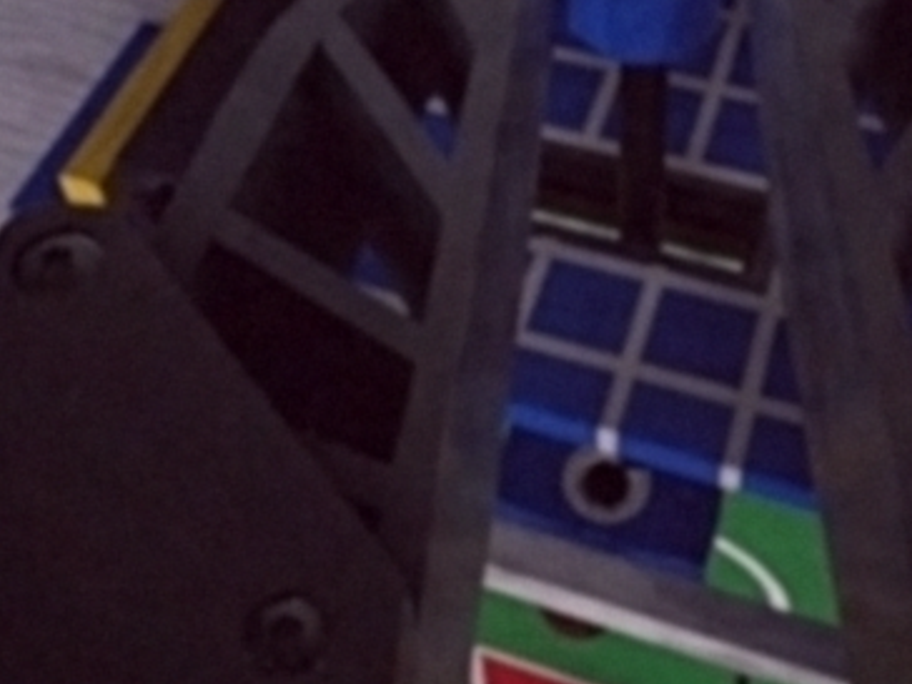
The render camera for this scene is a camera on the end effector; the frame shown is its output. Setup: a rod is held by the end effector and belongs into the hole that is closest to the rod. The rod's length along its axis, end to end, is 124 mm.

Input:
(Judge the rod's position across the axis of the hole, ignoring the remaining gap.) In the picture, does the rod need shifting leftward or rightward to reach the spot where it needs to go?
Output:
It needs shifting leftward.

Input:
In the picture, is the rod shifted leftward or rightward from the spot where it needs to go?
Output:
It's shifted rightward.

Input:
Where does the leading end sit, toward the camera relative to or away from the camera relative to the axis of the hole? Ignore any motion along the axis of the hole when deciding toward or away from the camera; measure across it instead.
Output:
Toward

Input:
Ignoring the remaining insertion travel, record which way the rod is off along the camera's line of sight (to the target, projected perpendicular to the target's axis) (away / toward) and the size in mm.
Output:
Toward, 2 mm

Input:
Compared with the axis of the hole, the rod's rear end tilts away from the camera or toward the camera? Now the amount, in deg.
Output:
Away, 1 degree

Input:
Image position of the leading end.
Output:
(635, 462)

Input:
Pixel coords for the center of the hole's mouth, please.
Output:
(606, 480)

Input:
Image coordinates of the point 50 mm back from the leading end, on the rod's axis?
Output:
(640, 232)

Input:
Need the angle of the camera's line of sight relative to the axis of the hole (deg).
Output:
27 degrees

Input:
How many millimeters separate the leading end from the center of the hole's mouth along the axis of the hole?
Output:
9 mm

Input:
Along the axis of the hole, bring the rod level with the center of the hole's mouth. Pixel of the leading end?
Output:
(634, 494)

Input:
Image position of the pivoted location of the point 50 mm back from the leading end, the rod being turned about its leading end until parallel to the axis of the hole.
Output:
(645, 241)
